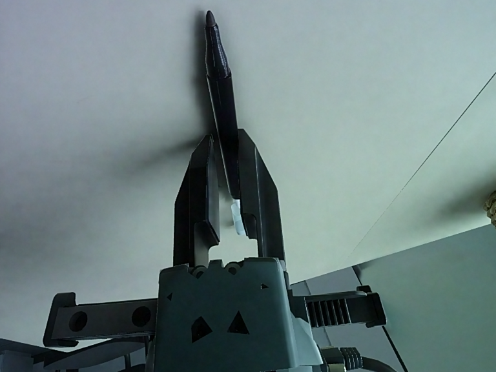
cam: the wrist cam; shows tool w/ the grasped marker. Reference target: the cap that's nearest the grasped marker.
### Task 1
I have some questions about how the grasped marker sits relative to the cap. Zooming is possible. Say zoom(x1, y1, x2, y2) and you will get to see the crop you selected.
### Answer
zoom(190, 150, 290, 250)
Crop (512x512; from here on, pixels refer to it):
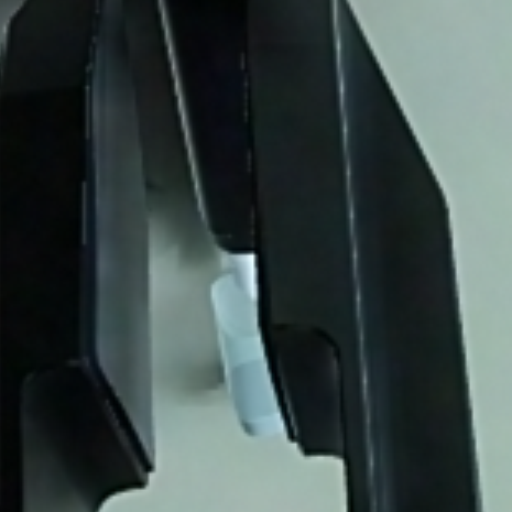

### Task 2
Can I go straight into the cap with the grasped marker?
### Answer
Yes. It's lined up and straight, so push it straight in.

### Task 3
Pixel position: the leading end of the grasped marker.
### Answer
(253, 296)

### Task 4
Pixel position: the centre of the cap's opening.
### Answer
(253, 301)

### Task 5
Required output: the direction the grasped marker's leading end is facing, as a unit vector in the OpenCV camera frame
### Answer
[0.05, 0.56, 0.83]

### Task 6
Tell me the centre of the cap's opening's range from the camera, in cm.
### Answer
20.8 cm

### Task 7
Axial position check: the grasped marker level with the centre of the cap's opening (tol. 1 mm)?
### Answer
Yes

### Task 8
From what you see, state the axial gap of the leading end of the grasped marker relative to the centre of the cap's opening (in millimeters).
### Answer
0.5 mm

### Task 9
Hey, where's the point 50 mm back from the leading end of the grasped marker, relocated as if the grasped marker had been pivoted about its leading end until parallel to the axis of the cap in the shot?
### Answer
(225, 67)

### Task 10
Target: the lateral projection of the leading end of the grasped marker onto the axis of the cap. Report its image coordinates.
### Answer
(252, 299)
